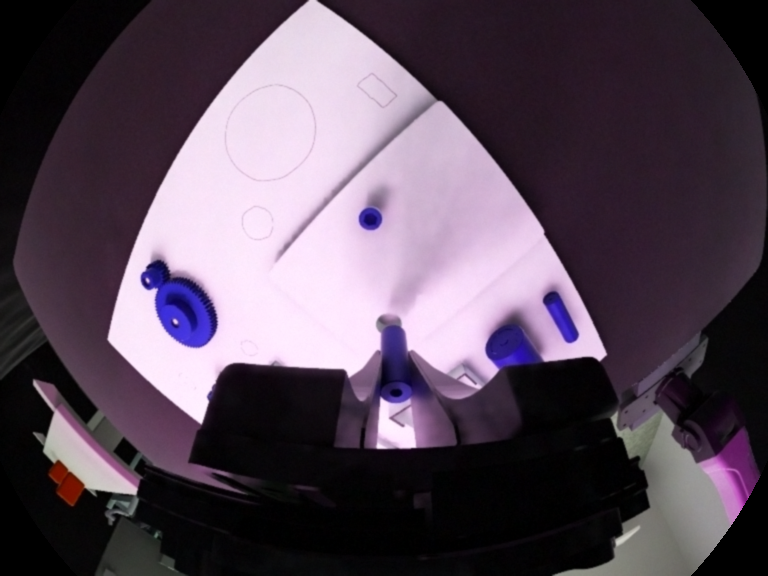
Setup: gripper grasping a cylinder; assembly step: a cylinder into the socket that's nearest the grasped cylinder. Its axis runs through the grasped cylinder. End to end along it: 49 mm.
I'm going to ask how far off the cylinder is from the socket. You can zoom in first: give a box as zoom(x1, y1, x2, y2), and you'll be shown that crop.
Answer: zoom(300, 250, 440, 390)
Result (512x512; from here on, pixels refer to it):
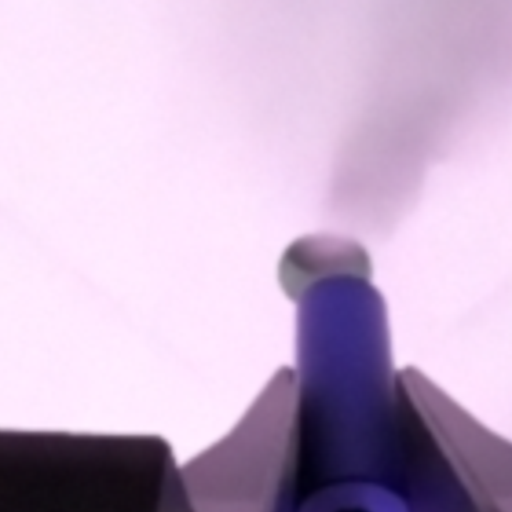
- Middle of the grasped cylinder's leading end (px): (341, 313)
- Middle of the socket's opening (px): (325, 272)
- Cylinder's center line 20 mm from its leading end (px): (345, 386)
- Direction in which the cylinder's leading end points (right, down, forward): [0.00, -0.41, 0.91]
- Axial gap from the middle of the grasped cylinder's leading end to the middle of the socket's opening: 18.1 mm
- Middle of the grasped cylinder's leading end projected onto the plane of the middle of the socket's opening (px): (338, 258)

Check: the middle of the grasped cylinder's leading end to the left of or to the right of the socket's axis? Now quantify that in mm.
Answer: 2.6 mm right

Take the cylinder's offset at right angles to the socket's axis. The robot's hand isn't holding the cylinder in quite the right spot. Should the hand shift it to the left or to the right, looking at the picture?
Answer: It should shift it to the left.

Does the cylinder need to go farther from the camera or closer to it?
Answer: Farther from the camera, by 2.9 mm.
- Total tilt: 1°
